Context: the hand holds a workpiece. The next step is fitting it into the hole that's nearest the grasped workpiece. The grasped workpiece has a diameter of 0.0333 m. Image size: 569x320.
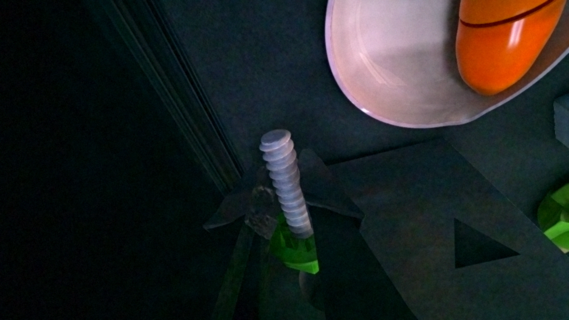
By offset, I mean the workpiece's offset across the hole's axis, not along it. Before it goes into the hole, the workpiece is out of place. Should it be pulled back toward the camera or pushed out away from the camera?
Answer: Pulled back
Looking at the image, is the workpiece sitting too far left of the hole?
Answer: Yes
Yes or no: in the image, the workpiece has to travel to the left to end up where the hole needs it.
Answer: No
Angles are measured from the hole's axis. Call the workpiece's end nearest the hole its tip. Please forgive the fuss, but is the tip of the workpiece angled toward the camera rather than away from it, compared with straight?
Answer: Yes
